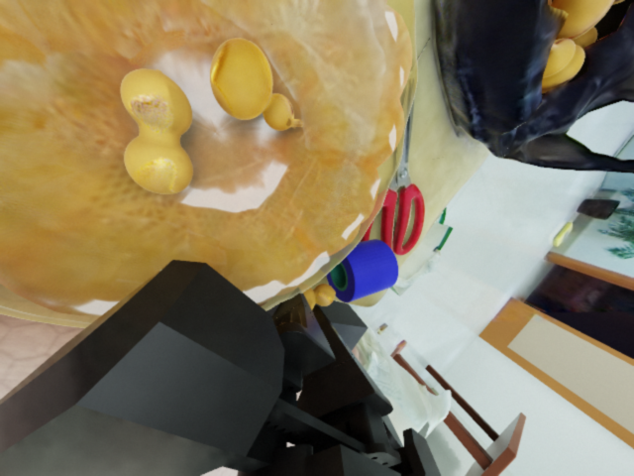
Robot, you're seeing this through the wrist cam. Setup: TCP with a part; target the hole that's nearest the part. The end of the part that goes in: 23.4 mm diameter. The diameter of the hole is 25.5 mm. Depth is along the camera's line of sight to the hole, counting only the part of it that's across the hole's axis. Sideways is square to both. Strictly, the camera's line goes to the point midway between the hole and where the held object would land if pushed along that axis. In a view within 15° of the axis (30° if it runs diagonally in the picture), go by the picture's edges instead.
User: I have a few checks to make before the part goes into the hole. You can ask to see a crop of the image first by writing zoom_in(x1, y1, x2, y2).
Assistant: zoom_in(280, 250, 380, 350)
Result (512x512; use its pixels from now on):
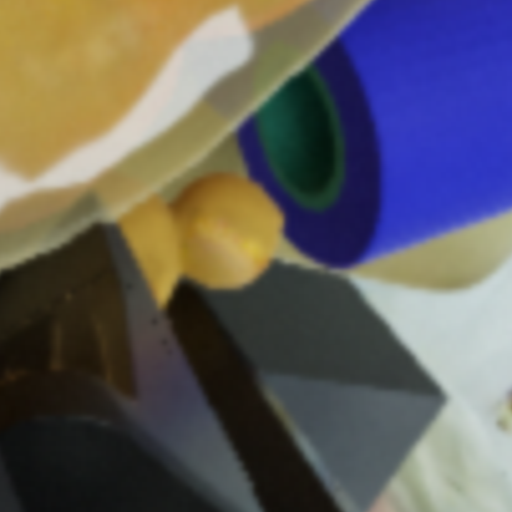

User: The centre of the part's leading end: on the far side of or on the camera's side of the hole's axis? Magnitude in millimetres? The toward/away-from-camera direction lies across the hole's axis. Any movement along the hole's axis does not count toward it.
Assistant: 4.5 mm to the camera's side

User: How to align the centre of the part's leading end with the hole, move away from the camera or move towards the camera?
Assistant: Away

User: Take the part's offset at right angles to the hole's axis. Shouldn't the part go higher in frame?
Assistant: Yes

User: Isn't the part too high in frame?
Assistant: No

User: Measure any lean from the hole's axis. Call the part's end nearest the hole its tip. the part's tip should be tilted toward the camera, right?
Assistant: no

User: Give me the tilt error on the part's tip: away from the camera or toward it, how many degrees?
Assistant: Toward the camera, 15.1°
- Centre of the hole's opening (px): (295, 126)
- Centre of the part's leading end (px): (281, 217)
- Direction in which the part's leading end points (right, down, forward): [0.98, -0.14, 0.15]
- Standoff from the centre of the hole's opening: 10.2 mm
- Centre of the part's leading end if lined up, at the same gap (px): (247, 139)
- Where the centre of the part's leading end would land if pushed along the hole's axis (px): (331, 202)
